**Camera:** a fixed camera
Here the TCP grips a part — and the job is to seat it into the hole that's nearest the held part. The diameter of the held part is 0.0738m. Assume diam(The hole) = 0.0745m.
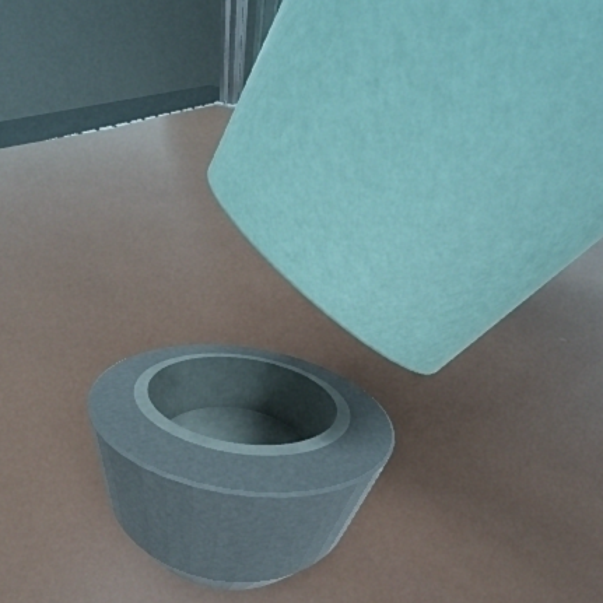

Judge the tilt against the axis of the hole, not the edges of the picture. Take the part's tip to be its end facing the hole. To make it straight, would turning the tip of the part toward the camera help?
Yes
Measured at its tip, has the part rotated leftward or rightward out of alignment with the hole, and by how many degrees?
Leftward, 26°
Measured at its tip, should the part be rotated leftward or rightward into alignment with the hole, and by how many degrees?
Rightward, 26°
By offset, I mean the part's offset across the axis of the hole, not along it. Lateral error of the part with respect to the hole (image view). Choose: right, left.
Right
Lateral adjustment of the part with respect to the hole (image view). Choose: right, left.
Left
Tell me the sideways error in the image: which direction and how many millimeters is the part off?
Right, 20 mm
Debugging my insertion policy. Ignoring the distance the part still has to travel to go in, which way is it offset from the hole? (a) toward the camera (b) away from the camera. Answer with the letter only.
a
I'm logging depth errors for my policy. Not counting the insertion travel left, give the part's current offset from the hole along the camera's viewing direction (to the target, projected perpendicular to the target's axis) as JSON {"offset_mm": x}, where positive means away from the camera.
{"offset_mm": -12}
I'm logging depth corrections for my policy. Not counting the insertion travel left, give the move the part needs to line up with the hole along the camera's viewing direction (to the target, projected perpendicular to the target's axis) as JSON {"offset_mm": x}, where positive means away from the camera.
{"offset_mm": 12}
